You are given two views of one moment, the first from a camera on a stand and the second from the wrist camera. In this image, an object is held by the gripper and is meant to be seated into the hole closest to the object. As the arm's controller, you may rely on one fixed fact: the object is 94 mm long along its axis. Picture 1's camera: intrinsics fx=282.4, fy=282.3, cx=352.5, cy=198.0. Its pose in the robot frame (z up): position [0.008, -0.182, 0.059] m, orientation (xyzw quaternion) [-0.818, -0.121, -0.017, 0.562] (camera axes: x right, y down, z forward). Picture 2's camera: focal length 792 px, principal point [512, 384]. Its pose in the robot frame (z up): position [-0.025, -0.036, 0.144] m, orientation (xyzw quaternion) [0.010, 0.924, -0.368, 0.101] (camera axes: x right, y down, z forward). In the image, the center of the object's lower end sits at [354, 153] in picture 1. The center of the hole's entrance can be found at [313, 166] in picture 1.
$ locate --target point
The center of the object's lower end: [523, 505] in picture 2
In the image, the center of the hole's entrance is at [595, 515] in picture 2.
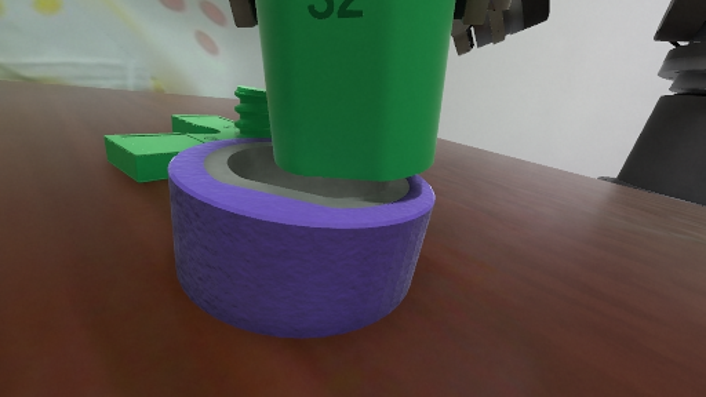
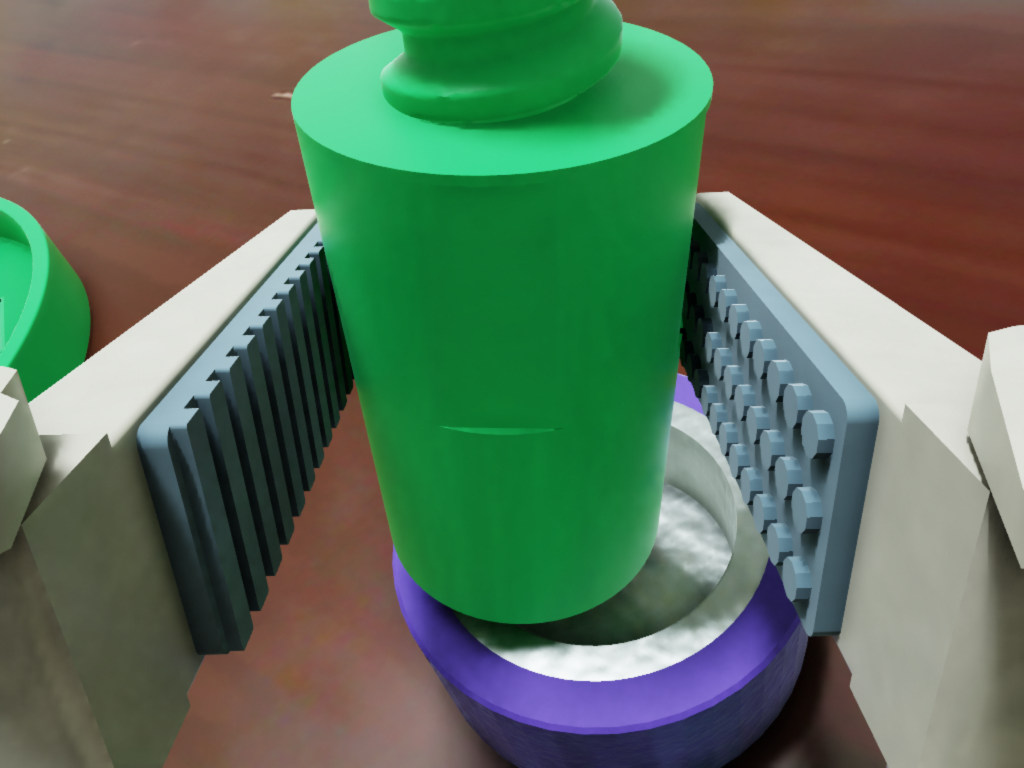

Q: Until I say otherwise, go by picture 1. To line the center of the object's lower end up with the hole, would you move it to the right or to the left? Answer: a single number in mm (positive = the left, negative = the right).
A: +11
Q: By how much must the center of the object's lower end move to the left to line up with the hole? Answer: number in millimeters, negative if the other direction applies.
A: +11
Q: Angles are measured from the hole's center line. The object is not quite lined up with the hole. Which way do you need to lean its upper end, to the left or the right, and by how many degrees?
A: To the right, 9°
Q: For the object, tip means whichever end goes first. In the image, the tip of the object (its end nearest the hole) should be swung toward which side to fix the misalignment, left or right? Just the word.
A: left
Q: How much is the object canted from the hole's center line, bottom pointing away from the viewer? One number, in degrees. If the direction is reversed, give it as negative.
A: +3
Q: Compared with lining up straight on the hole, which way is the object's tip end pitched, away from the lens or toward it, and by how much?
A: Away from the lens, 3°
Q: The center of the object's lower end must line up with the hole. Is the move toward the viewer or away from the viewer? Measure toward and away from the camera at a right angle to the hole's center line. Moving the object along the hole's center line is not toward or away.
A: Away
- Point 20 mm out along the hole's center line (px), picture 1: [322, 90]
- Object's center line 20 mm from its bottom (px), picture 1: [354, 72]
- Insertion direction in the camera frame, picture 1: [-0.16, 0.92, 0.37]
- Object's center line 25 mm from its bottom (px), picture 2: [517, 387]
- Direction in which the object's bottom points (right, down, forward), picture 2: [0.04, 0.75, 0.66]
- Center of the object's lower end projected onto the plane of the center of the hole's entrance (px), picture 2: [530, 525]
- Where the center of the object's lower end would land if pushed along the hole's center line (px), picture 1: [350, 173]
